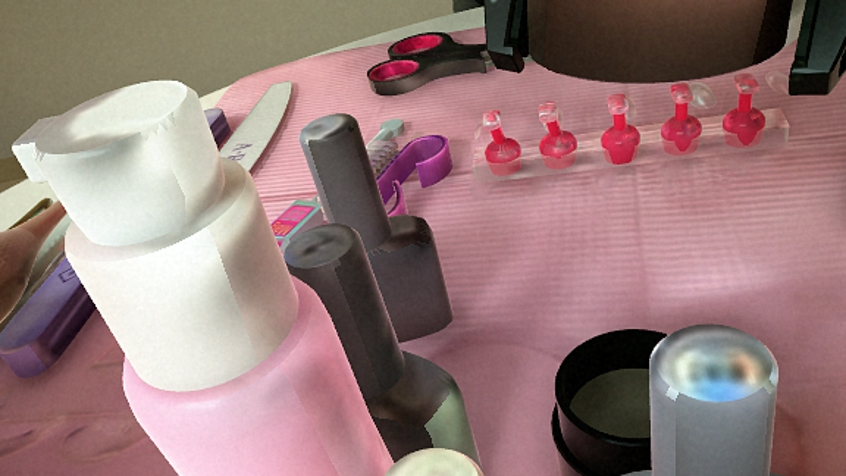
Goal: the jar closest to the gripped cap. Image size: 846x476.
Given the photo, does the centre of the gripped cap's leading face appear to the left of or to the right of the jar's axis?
right

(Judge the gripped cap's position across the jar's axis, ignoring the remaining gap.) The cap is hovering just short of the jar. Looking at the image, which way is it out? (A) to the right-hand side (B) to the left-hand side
A

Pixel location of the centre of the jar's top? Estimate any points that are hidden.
[633, 381]

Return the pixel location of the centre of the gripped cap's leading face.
[651, 43]

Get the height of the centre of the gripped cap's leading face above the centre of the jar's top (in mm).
71.5 mm

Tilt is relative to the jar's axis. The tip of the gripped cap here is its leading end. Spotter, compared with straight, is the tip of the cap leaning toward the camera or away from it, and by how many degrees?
Toward the camera, 5.2°

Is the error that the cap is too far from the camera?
Yes

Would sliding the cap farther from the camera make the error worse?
Yes

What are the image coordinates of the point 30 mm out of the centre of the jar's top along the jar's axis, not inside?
[623, 269]

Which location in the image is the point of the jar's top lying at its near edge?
[635, 445]

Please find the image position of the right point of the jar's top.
[718, 380]

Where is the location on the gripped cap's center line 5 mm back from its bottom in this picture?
[652, 9]

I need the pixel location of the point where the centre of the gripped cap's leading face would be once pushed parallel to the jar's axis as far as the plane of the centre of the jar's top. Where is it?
[666, 372]

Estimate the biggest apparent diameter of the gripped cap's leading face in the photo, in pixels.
257 px

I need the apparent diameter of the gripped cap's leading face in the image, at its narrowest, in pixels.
74 px

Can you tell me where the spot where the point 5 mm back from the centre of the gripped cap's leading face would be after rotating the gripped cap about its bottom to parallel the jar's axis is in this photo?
[649, 10]

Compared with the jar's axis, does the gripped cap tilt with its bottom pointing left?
yes

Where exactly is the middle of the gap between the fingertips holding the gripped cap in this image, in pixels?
[636, 83]
